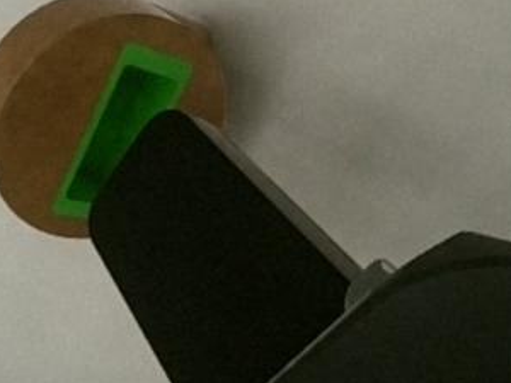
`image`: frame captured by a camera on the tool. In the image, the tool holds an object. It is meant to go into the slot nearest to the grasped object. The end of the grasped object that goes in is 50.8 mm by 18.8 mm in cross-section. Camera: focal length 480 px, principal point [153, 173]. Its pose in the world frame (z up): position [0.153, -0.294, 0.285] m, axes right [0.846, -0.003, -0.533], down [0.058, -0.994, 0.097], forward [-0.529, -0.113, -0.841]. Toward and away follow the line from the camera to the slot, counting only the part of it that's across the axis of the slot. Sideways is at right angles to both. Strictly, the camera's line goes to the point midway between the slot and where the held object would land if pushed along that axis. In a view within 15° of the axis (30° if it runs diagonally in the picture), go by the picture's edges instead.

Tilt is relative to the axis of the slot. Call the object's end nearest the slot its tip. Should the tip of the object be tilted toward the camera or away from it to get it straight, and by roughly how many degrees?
Away from the camera, 6°
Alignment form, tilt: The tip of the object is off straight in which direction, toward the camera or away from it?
The tip is off straight by 6° toward the camera.
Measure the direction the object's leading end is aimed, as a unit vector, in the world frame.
[-0.77, 0.54, -0.34]
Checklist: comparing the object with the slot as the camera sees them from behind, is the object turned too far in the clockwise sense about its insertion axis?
Yes
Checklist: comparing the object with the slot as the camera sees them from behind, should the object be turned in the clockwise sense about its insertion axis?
No
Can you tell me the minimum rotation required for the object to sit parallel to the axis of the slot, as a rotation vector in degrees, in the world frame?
[-4, -3, 4]
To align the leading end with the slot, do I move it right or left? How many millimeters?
0 mm
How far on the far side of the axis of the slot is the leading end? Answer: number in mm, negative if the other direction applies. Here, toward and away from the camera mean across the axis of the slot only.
-5
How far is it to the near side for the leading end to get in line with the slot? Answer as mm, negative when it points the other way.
-5
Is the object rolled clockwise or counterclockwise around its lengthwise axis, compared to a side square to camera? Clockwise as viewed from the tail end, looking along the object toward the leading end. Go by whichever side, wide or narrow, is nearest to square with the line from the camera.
counterclockwise
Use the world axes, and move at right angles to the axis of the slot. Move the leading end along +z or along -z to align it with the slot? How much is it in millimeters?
4 mm -z
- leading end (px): [138, 165]
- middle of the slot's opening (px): [120, 141]
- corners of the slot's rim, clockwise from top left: [125, 62], [179, 81], [116, 206], [63, 199]
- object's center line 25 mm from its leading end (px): [177, 217]
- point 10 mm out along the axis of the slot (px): [132, 155]
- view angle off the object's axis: 49 deg
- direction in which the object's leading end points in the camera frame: [-0.47, -0.61, 0.64]
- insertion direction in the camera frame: [-0.45, -0.54, 0.71]
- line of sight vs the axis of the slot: 39 deg
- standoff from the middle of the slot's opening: 22 mm
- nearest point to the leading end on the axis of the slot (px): [146, 173]
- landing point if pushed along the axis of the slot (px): [112, 133]
